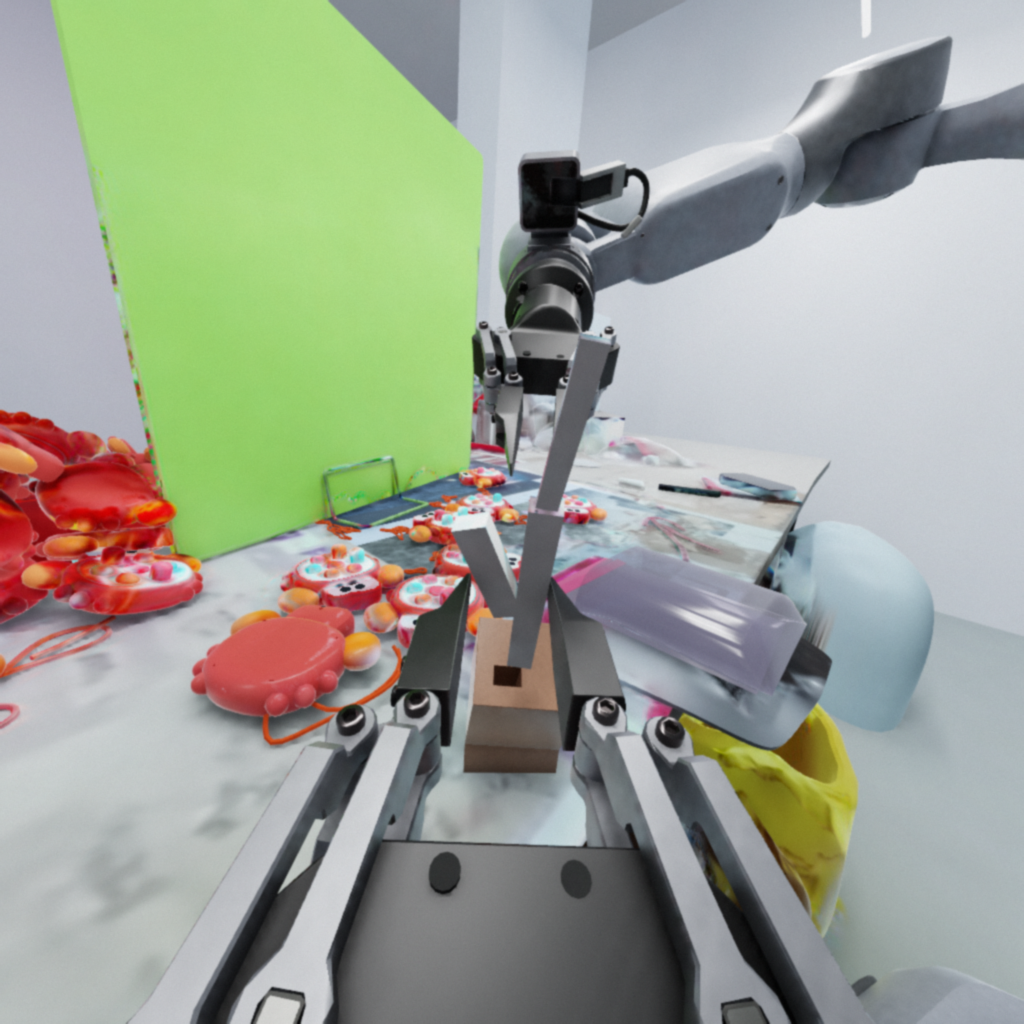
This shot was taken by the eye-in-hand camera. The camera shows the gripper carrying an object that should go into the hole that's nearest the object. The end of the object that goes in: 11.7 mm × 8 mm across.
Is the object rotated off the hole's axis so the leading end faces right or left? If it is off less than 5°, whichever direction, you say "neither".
neither

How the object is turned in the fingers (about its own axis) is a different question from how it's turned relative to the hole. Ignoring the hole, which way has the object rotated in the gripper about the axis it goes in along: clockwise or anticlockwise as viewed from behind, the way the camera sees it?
clockwise

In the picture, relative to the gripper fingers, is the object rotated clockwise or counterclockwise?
It's rotated clockwise.

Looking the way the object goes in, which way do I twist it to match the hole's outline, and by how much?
Counterclockwise, 6.3°

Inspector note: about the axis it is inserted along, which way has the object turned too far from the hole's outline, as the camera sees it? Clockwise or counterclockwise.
clockwise
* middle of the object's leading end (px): (519, 659)
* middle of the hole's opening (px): (507, 676)
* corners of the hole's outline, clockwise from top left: (494, 665), (521, 667), (521, 687), (493, 685)
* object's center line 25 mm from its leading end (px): (526, 628)
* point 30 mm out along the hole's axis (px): (517, 644)
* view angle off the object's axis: 29.6°
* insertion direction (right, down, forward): [-0.15, 0.74, 0.66]
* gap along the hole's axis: 18.4 mm
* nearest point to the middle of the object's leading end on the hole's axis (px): (513, 657)
